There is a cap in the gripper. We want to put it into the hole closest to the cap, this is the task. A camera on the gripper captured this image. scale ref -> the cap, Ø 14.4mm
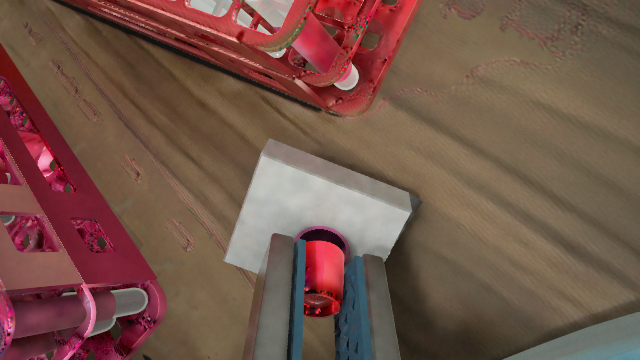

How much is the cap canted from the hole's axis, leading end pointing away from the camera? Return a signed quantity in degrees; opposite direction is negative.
-21
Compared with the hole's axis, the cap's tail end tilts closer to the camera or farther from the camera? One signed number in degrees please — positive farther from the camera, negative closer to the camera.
+21
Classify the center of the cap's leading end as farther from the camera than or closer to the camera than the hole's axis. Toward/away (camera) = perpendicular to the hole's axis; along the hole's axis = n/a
closer
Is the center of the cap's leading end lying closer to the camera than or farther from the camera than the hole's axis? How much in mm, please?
7.4 mm closer
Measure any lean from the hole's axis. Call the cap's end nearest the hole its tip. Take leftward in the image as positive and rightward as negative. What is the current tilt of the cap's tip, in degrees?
5°
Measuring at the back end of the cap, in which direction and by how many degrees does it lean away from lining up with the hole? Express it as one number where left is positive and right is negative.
-5°
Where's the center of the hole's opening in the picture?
[320, 251]
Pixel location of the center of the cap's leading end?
[319, 255]
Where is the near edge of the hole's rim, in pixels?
[324, 229]
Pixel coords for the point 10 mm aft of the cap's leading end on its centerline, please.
[317, 285]
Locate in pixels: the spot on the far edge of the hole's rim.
[317, 272]
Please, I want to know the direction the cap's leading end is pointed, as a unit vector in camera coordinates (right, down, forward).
[0.05, -0.71, 0.70]
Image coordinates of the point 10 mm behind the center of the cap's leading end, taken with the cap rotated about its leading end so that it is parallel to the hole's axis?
[315, 276]
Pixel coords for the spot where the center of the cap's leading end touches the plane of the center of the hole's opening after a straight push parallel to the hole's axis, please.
[322, 231]
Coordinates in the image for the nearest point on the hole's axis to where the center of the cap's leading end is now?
[316, 276]
